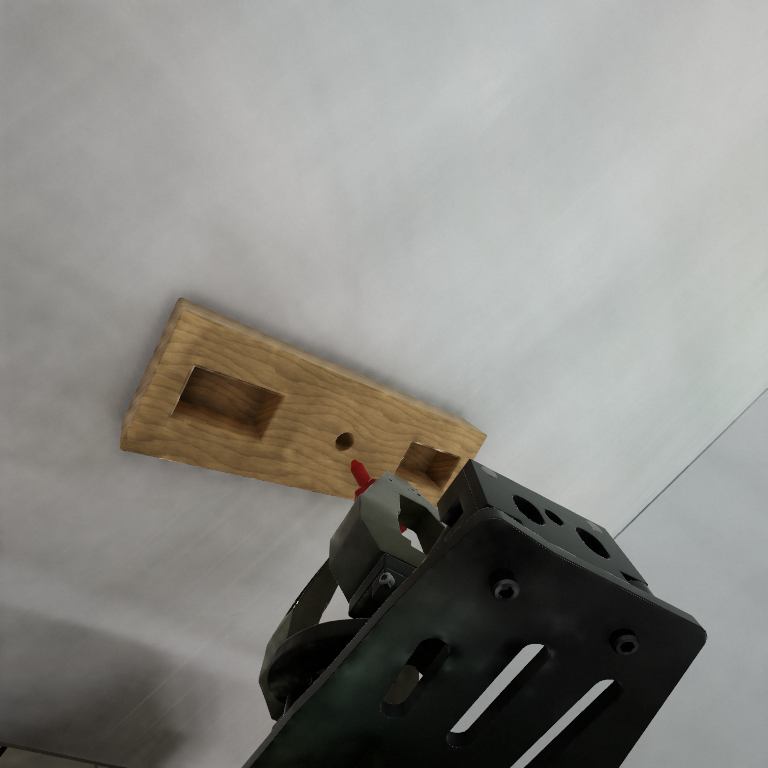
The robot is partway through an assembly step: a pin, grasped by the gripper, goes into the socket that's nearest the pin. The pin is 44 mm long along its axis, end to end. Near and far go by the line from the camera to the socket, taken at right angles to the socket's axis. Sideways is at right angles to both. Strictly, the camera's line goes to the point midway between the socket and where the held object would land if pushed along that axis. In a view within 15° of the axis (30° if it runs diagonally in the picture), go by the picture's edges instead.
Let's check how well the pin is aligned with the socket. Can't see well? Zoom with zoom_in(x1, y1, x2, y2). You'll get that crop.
zoom_in(300, 410, 400, 510)
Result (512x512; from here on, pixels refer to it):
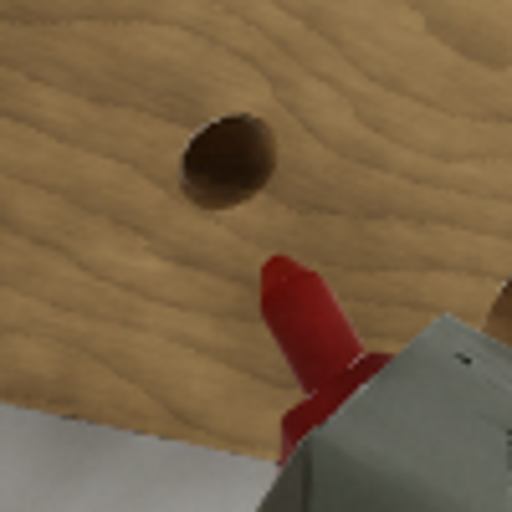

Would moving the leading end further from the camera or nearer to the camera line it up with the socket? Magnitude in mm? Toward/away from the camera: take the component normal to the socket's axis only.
3.5 mm nearer

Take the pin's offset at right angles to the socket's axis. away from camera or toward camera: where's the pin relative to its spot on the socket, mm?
away from camera, 3.5 mm

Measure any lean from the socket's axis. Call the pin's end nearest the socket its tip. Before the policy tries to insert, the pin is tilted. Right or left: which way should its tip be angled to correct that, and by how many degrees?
Left, 6 degrees

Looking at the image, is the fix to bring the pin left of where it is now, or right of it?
The fix is to bring it right.

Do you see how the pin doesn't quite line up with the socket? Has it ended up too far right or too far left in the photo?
It's ended up too far left.

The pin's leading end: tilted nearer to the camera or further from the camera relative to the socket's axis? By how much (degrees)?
7 degrees nearer

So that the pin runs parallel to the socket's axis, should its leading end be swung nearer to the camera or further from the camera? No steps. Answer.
Further

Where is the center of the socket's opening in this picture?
(228, 162)

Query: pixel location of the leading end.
(275, 266)

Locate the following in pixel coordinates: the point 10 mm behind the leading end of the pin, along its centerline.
(313, 334)

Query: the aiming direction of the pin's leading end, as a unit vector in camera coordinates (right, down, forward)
[-0.42, -0.50, 0.76]

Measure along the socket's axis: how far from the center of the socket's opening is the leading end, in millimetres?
13.1 mm

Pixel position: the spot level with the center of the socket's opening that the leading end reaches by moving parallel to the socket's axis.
(224, 200)

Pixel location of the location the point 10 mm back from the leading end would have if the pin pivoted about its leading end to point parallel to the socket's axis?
(317, 320)

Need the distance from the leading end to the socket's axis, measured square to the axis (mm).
4.4
